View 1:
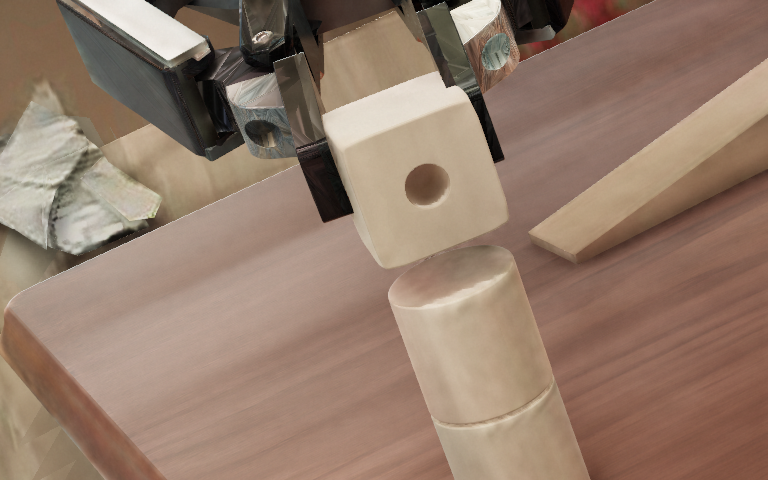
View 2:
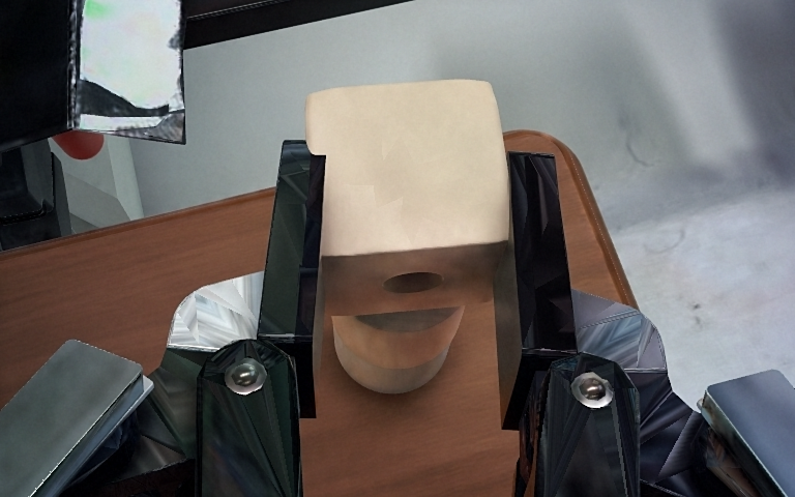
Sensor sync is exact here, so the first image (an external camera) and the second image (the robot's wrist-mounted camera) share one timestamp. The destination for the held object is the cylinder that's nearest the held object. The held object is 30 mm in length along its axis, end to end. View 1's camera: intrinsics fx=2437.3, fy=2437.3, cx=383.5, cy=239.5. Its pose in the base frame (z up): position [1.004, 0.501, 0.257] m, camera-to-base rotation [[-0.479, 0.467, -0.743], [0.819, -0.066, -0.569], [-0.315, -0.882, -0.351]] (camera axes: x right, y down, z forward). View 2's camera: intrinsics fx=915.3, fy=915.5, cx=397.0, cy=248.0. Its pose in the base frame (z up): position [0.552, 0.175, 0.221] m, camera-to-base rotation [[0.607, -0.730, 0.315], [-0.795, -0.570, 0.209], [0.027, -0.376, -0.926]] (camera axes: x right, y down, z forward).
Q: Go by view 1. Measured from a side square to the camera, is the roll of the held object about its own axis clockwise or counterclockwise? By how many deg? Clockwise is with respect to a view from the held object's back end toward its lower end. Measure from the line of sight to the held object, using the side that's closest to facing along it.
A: 7° counterclockwise
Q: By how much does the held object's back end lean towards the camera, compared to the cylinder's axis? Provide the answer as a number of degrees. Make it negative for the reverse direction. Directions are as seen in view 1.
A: -1
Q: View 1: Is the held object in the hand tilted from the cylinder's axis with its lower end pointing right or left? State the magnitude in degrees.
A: 0°
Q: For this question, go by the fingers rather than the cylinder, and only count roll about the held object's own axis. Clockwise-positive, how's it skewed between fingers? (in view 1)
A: -8°
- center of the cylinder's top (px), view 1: [449, 275]
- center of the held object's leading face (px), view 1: [435, 231]
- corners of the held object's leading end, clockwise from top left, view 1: [359, 238], [483, 189], [514, 223], [384, 275]
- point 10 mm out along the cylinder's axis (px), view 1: [435, 234]
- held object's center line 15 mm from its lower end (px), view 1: [413, 169]
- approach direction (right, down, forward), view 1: [0.32, 0.88, 0.35]
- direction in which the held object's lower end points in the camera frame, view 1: [0.32, 0.89, 0.34]
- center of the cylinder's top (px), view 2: [400, 258]
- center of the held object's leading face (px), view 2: [401, 237]
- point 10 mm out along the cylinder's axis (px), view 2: [402, 238]
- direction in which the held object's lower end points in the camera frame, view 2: [-0.03, 0.36, 0.93]
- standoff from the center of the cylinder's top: 11 mm
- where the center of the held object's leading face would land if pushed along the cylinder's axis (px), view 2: [399, 259]
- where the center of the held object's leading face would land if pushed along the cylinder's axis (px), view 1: [450, 274]
